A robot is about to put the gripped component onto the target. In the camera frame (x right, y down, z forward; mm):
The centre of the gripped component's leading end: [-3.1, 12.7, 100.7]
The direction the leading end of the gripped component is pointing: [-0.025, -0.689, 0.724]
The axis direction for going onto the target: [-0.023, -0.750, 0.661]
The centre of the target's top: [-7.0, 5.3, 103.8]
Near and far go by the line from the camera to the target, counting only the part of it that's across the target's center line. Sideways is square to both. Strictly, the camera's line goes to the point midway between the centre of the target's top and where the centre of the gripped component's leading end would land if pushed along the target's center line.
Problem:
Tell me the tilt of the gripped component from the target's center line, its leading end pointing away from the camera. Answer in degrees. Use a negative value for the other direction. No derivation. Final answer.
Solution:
5

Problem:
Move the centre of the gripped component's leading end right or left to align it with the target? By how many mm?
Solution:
3.8 mm left

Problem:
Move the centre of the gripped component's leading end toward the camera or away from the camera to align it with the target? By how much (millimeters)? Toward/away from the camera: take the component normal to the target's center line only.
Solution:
2.4 mm toward
